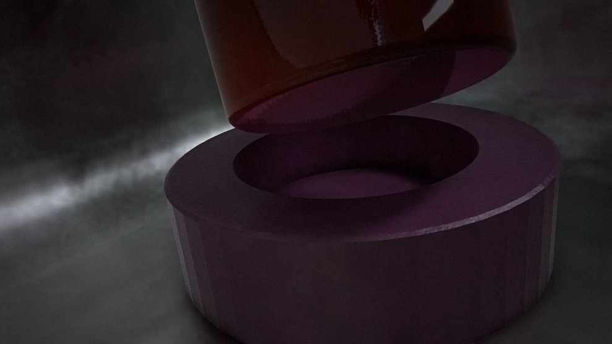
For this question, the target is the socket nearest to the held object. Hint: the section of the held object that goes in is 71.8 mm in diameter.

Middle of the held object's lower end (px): (368, 99)
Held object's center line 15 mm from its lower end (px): (355, 41)
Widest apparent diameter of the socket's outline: 247 px
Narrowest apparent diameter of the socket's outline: 82 px
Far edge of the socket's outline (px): (351, 116)
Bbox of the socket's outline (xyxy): [232, 114, 479, 198]
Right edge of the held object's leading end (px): (512, 65)
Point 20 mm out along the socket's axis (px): (346, 83)
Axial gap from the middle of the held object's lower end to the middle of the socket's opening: 21.0 mm
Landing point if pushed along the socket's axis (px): (374, 178)

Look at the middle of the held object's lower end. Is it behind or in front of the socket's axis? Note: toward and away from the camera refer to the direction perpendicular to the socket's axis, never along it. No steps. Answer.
In front

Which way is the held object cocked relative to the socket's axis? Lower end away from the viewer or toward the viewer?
Toward

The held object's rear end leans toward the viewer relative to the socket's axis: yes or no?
No

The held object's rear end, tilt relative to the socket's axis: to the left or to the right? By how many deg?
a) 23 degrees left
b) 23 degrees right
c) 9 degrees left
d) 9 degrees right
c

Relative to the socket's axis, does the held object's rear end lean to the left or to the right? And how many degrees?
9 degrees left

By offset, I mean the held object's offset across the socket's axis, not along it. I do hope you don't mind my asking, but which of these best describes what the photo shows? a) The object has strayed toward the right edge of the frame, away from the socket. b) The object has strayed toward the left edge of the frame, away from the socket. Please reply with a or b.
a
